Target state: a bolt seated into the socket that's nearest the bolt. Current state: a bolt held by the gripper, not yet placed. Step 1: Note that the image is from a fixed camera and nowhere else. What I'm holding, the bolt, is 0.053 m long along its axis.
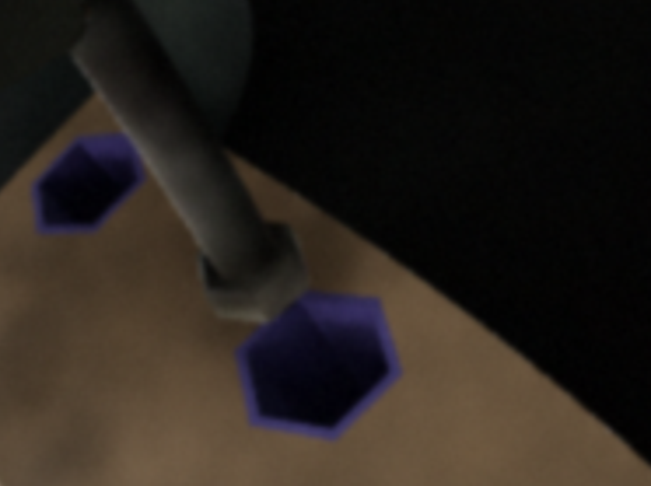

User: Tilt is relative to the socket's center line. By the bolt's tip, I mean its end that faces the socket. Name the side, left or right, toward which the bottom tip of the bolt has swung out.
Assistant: left
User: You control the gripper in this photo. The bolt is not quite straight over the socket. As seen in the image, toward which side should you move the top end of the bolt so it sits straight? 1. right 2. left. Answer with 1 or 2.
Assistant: 2
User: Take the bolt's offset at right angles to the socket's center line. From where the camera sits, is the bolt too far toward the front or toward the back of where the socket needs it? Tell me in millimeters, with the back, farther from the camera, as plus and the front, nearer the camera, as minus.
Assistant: +7.0 mm
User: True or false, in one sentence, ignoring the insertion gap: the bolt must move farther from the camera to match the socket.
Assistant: False, it must not move farther from the camera.
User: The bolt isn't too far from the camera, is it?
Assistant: Yes, it is.
